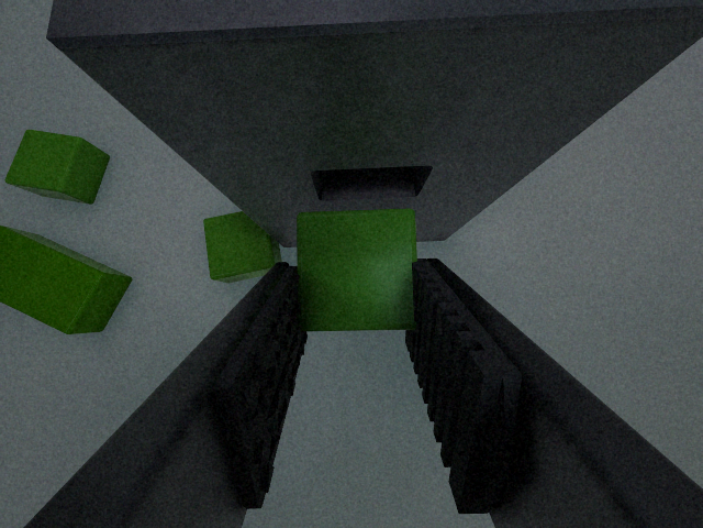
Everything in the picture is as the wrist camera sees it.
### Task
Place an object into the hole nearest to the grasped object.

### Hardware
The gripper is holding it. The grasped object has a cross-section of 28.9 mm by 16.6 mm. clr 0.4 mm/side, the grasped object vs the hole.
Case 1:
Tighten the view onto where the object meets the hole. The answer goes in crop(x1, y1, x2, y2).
crop(200, 90, 480, 370)
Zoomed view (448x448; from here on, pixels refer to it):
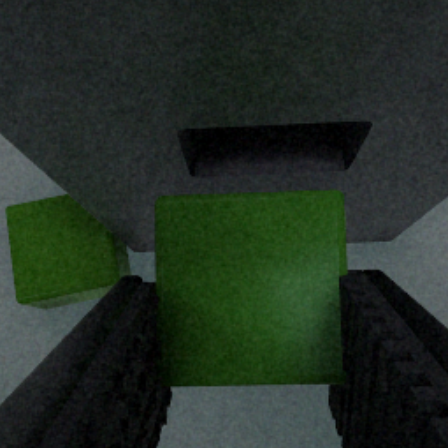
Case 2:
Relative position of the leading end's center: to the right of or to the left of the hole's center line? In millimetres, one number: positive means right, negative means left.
-4.1
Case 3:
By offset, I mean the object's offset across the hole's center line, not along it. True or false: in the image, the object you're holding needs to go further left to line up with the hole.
False
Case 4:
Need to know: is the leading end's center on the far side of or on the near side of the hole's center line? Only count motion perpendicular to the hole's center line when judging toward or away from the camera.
far side
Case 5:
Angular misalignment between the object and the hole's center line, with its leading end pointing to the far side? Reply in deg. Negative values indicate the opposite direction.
-6
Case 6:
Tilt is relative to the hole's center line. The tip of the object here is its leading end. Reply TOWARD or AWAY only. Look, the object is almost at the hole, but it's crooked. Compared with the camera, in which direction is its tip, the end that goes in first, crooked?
TOWARD
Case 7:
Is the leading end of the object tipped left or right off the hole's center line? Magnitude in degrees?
1 degree right
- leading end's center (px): (249, 203)
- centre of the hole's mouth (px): (271, 152)
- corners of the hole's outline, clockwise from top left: (175, 129), (375, 120), (348, 170), (191, 177)
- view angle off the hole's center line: 64 degrees
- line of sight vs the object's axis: 76 degrees
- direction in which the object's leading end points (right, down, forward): [-0.02, -1.00, 0.07]
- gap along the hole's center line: 8.1 mm
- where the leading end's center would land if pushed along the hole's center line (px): (247, 158)
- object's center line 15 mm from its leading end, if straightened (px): (253, 291)
